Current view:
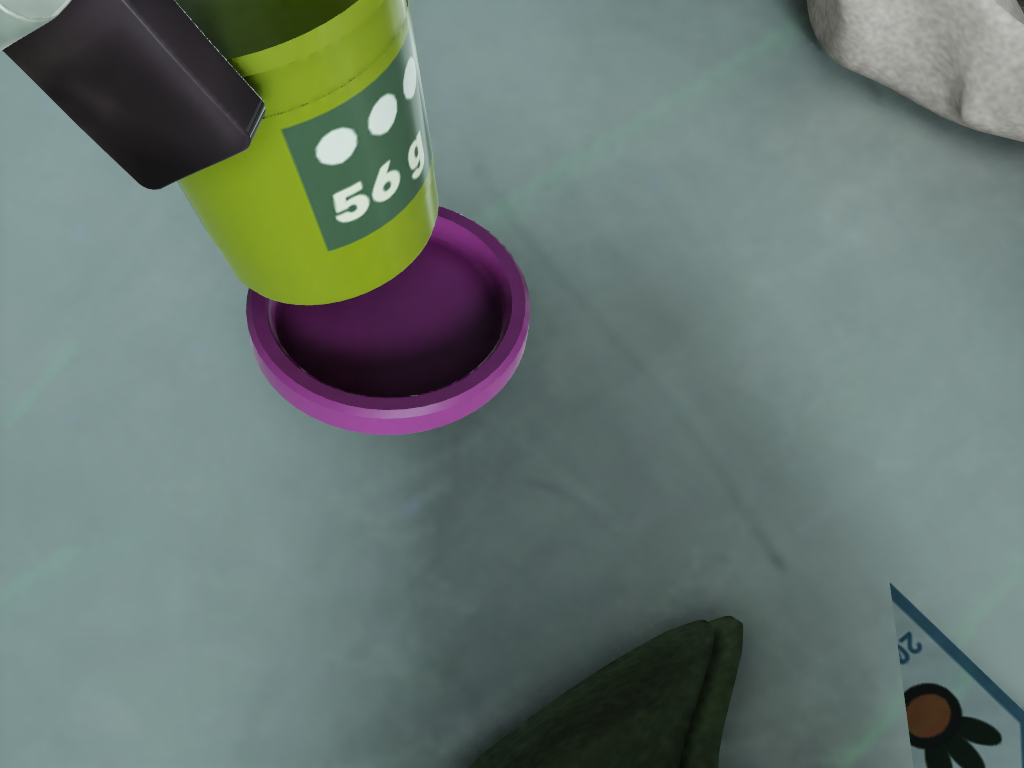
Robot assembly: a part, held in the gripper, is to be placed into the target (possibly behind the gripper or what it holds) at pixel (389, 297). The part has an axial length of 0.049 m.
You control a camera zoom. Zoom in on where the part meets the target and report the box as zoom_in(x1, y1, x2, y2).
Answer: zoom_in(0, 0, 560, 560)
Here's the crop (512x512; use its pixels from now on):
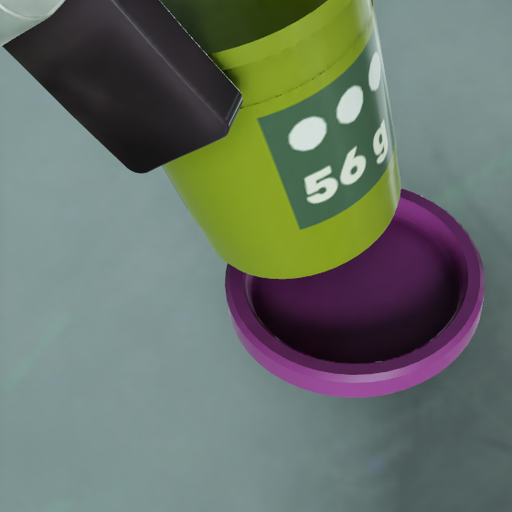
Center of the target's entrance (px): x=356, y=271
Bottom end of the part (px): x=305, y=207
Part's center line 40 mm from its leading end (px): x=233, y=24
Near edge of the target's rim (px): x=362, y=362
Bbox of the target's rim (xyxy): [244, 192, 465, 361]
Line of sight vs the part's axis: 50°
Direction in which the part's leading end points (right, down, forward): [0.16, 0.62, 0.77]
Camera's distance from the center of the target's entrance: 20.5 cm
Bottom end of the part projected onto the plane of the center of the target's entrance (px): x=308, y=251
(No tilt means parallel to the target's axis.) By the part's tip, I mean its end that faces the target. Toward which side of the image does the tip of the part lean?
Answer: Right
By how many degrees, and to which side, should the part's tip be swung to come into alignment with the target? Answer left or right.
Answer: 13 degrees, left
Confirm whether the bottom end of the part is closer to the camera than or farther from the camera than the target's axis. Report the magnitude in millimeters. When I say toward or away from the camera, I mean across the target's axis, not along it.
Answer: Farther, 5.7 mm
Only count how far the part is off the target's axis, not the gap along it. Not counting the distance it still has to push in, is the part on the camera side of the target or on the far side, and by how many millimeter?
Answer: On the far side, 5.7 mm.
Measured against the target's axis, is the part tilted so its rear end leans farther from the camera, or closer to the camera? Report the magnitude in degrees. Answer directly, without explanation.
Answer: Farther, 5°
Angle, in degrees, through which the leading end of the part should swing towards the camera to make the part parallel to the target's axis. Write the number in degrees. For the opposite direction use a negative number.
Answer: -5
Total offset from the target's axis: 10.7 mm
